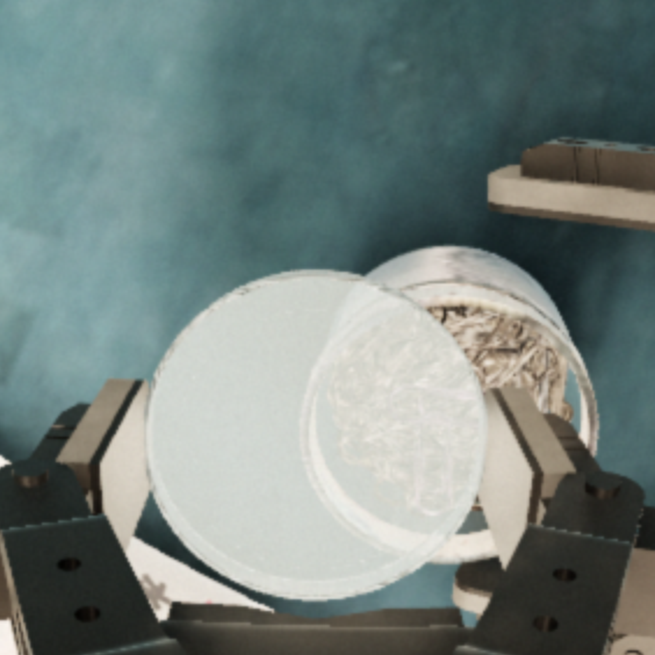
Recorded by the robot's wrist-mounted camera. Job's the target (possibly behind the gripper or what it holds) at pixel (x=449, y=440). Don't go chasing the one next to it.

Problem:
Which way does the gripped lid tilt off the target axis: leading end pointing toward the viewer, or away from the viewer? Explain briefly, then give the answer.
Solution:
If it were straight, the gripped lid would be seen about 27° from end-on
It's seen about 19° from end-on
Its back end leans 27 - 19 = 8° toward the viewer, so its leading end points away from the viewer
=> Away
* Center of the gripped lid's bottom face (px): [315, 435]
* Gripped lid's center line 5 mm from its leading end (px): [315, 444]
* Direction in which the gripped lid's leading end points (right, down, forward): [0.02, -0.12, 0.99]
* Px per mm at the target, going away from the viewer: 4.7
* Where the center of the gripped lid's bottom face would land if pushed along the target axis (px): [319, 420]
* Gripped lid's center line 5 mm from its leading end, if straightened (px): [311, 447]
